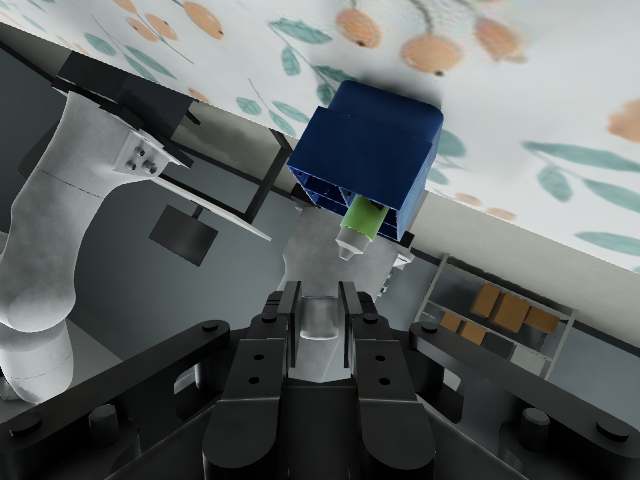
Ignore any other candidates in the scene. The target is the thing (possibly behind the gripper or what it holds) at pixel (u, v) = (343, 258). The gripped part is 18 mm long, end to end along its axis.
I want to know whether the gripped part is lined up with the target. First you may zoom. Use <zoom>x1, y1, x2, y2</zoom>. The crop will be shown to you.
<zoom>240, 210, 390, 360</zoom>
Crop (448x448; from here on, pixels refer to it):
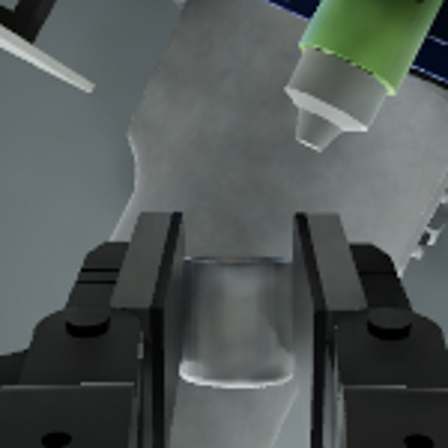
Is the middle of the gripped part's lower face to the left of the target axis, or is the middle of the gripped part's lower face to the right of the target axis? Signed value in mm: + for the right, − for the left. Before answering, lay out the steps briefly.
Leading end at [237, 258], target at [308, 144]
Gap along the axis ≈ 21.4 mm
Pushed straight on, it lands at [299, 138]
Its miss has a component of 10.6 px to the left
Scale that way ≈ 6.22 px/mm
Offset = 10.6 / 6.22 = 1.7 mm
Answer: -1.7
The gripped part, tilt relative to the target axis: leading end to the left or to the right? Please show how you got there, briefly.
Leading end at [237, 258]
10 mm back along its center line: [237, 323]
If it were straight, that would be at [208, 316]
The difference has a component of 28.8 px to the right
At about 6.4 px/mm, that's 28.8 / 6.4 = 4.5 mm
Its tail end leans asin(4.5 / 10) = 27° that way, so its leading end points to the left
Answer: left
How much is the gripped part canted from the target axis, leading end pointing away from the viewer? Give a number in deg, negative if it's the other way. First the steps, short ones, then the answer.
If it were straight, the gripped part would be seen about 93° from end-on
It's seen about 93° from end-on
Its tail end leans 93 - 93 = 0°
Answer: 0
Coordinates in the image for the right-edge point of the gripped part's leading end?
[294, 259]
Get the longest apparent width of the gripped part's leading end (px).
113
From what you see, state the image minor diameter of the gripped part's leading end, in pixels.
7
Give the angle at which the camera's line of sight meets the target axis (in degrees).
85
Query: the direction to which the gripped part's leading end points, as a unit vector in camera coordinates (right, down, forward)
[0.01, -0.99, 0.11]
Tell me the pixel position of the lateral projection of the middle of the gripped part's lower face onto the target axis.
[247, 262]
